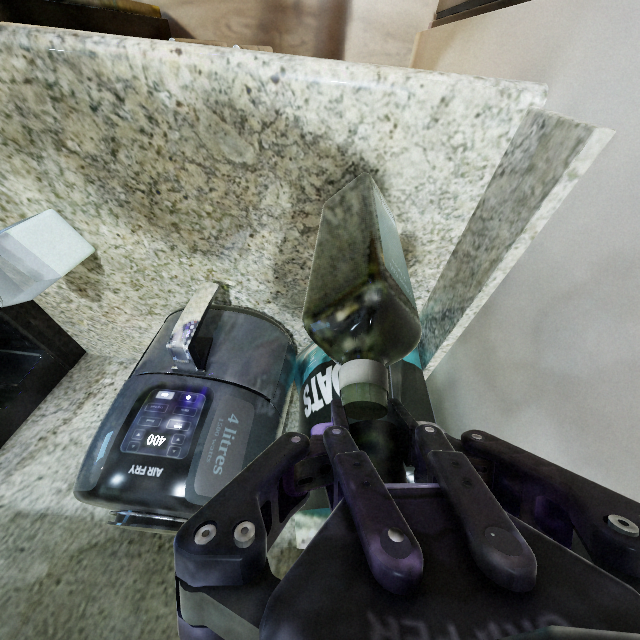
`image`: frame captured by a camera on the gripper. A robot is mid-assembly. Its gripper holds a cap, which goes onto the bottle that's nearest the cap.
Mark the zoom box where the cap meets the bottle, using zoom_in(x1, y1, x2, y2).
zoom_in(310, 380, 410, 480)
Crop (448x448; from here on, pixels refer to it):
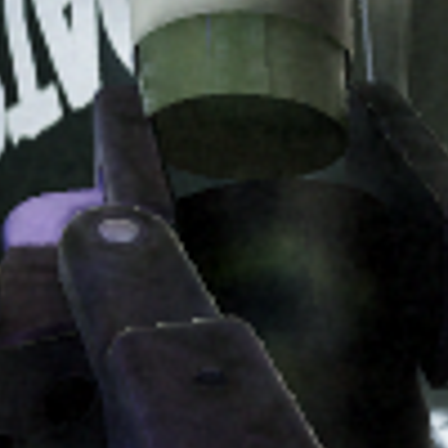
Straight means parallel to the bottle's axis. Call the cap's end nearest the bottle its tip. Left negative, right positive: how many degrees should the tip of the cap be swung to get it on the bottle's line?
6°
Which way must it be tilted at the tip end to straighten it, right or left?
right
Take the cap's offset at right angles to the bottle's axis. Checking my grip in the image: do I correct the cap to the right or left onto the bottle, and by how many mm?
Left, 3 mm
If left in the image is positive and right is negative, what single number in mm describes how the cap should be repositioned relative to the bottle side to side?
+3 mm
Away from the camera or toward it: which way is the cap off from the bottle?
away
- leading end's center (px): (265, 226)
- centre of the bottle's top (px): (242, 140)
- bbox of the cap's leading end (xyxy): [145, 178, 387, 267]
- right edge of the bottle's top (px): (349, 143)
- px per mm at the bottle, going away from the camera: 3.2
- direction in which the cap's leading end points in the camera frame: [-0.01, -0.72, 0.69]
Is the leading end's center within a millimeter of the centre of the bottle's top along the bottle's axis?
no
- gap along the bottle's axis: 10 mm
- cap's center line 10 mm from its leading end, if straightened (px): (269, 310)
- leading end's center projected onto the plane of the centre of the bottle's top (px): (262, 152)
